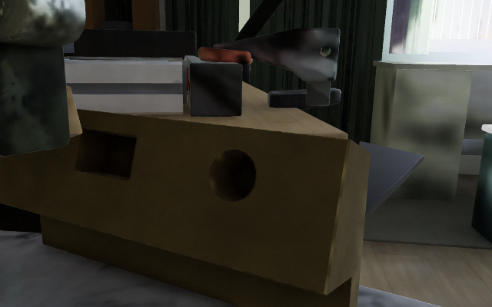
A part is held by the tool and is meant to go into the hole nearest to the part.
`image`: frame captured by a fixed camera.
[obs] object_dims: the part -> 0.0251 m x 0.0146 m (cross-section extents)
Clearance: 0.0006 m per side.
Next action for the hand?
Tilt the part's back end 14 degrees up in the image, pivoting on its leading end. Turn it 20 degrees clockwise, as seen from its back end. Shift the part 8 mm down in the image and 2 mm closer to the camera. Then guide it straight in.
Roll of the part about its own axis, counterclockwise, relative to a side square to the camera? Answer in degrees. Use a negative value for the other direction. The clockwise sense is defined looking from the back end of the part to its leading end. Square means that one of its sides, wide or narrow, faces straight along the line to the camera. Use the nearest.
11
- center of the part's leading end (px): (49, 119)
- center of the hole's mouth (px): (104, 153)
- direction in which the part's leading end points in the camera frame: [0.44, -0.13, 0.89]
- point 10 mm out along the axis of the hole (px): (82, 150)
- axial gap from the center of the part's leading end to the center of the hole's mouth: 23 mm
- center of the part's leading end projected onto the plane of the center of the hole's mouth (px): (105, 132)
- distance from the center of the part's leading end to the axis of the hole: 8 mm
